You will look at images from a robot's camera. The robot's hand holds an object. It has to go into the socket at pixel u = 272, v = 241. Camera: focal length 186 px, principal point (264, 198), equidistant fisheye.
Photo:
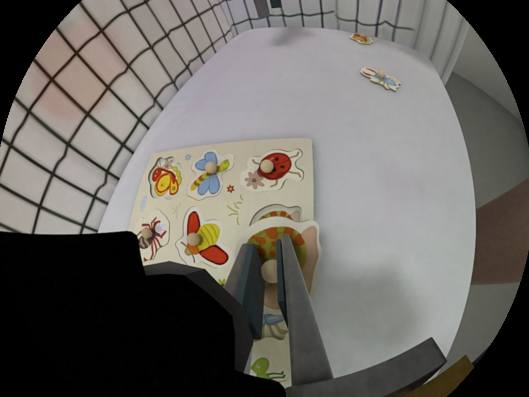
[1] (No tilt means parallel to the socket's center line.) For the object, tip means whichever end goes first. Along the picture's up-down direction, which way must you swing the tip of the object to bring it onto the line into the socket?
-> Downward
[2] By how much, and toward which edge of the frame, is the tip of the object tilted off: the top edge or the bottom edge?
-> 21° toward the top edge
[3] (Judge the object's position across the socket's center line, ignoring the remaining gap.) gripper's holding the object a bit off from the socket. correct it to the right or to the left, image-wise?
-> to the left
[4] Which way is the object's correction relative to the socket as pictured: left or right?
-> Left
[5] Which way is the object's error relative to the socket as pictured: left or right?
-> Right
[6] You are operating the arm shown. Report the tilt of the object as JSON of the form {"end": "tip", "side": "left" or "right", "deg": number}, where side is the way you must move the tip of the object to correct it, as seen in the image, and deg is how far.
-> {"end": "tip", "side": "right", "deg": 5}
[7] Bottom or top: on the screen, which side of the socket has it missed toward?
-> bottom
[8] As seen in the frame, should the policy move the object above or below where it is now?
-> Above
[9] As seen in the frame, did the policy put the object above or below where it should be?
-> Below
